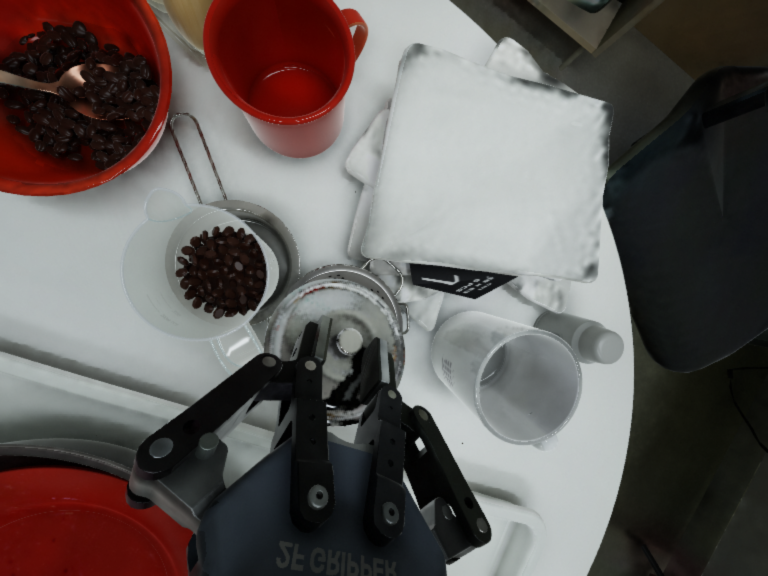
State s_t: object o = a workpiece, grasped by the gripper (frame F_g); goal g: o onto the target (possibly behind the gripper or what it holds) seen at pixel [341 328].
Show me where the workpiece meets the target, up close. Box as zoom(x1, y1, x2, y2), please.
zoom(230, 240, 480, 490)
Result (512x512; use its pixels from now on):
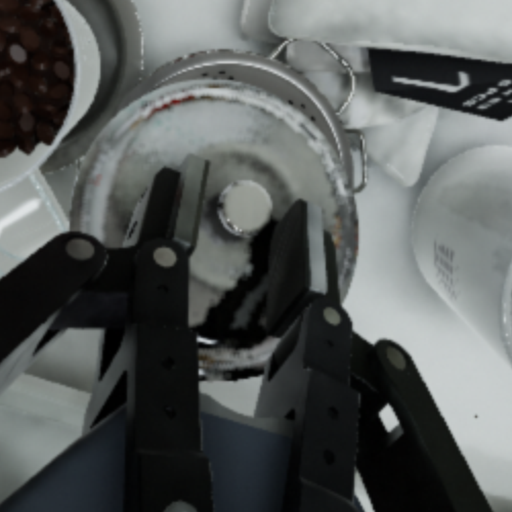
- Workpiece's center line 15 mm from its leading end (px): [243, 209]
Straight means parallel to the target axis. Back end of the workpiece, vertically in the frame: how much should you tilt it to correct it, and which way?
24°, down
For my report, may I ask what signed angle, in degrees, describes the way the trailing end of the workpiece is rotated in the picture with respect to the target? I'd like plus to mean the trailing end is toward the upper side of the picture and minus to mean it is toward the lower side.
+24°
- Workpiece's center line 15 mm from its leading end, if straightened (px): [228, 231]
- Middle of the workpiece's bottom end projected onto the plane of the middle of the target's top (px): [225, 192]
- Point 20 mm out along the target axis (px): [229, 191]
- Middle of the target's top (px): [228, 180]
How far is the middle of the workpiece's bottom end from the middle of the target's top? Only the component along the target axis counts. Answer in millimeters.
Hard to tell from nearly end-on: roughly 24 to 49 mm. A look from the side would help.
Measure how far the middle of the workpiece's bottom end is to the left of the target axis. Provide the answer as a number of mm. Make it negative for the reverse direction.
1
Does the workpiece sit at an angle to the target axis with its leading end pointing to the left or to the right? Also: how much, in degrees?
Left, 18 degrees
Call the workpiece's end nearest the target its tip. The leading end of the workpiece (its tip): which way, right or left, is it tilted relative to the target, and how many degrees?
Left, 18°
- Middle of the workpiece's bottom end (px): [227, 218]
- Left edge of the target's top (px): [92, 184]
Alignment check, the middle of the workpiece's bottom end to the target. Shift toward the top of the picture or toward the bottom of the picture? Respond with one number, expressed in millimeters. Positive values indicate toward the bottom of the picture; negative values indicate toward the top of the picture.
-5
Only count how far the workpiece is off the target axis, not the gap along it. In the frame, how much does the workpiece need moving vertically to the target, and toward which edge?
5 mm, toward the top edge
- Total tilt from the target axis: 31 degrees
